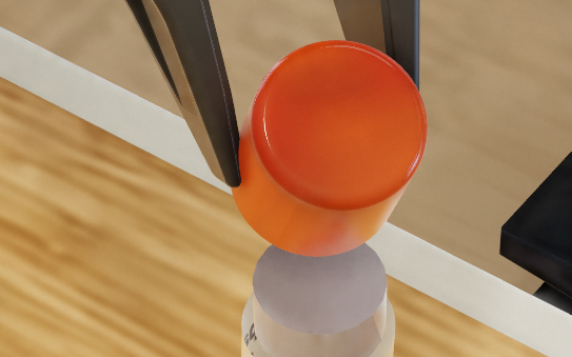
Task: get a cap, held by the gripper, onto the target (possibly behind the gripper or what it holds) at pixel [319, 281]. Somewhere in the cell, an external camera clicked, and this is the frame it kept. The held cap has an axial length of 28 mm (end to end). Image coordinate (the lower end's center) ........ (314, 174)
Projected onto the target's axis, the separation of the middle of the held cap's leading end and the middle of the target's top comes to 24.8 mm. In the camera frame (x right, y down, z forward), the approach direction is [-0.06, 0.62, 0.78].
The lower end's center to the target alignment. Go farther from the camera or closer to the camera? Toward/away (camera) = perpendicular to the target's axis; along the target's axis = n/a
closer
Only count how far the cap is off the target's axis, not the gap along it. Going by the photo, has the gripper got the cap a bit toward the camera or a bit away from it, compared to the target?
A bit away from the camera, 1.9 mm.
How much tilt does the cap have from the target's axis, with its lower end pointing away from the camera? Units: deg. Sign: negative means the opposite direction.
23
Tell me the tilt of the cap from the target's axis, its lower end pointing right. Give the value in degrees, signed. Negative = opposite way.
-7
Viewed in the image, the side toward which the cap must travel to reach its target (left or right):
Right
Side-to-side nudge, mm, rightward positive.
0.9 mm
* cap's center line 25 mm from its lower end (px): (335, 126)
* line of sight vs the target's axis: 38°
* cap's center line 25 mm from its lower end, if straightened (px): (315, 67)
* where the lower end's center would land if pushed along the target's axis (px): (314, 271)
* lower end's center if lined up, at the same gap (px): (320, 183)
